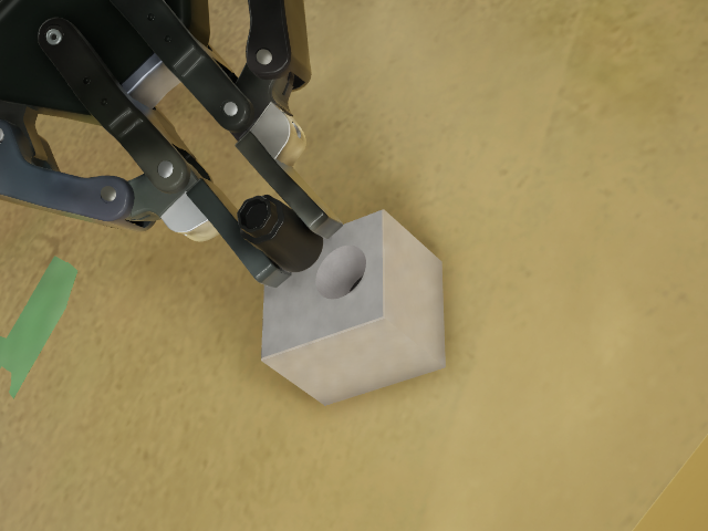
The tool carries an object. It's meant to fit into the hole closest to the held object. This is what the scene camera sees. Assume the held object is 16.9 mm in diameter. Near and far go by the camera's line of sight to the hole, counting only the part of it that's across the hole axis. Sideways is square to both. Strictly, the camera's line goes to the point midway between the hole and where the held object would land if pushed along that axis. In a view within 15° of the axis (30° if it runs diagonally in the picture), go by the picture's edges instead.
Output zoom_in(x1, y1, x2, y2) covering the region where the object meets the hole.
zoom_in(210, 150, 420, 360)
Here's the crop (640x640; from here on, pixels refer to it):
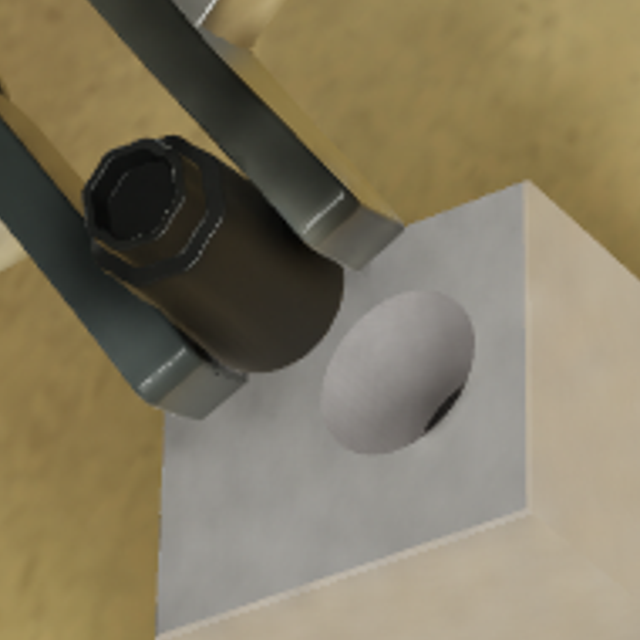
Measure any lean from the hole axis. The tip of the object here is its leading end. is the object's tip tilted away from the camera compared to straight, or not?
yes
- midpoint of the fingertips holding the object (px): (283, 315)
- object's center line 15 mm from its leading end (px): (201, 244)
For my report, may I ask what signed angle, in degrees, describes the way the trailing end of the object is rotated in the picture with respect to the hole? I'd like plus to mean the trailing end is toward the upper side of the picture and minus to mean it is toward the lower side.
-2°
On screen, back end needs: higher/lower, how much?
Higher, 2°
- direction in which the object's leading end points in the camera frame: [0.43, 0.32, 0.84]
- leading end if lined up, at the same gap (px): (284, 278)
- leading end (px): (270, 295)
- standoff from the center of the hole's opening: 20.5 mm
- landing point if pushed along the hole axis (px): (383, 387)
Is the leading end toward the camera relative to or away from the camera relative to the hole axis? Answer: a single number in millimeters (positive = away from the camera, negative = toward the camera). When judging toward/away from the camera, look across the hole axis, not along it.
0.1
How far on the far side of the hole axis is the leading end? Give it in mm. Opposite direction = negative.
0.1
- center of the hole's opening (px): (397, 372)
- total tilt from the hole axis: 14°
